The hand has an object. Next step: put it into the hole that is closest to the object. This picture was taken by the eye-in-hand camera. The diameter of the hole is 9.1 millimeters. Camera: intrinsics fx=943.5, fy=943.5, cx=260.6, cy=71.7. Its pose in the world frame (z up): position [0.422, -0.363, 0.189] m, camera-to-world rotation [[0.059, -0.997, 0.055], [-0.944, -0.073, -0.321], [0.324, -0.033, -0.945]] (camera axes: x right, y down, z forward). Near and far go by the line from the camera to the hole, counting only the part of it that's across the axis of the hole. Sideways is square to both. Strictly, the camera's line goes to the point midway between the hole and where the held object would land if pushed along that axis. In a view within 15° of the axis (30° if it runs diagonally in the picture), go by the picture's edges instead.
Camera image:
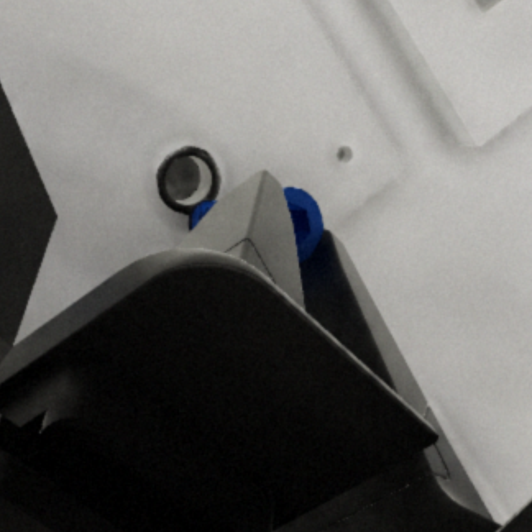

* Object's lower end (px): [206, 222]
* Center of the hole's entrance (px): [189, 180]
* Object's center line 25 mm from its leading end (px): [283, 225]
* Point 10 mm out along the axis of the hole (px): [203, 184]
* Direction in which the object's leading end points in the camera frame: [-0.55, 0.11, 0.83]
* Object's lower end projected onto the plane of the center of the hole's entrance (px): [199, 219]
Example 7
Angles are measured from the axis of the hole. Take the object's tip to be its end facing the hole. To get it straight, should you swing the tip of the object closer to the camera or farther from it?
farther
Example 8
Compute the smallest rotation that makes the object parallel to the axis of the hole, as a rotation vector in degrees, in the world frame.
[-14, -6, 0]
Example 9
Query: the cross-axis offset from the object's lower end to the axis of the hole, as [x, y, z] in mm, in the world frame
[7.2, 2.5, 0.0]
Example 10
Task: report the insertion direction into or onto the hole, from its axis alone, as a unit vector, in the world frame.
[0.00, 0.00, -1.00]
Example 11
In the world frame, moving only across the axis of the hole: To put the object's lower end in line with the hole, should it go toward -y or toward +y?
+y
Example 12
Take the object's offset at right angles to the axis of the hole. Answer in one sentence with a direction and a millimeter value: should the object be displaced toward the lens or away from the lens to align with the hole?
It should be displaced 4.6 mm toward the lens.
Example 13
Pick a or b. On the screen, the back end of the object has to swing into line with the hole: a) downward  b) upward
a
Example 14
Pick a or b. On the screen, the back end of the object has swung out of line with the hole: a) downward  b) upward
b
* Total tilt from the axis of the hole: 15°
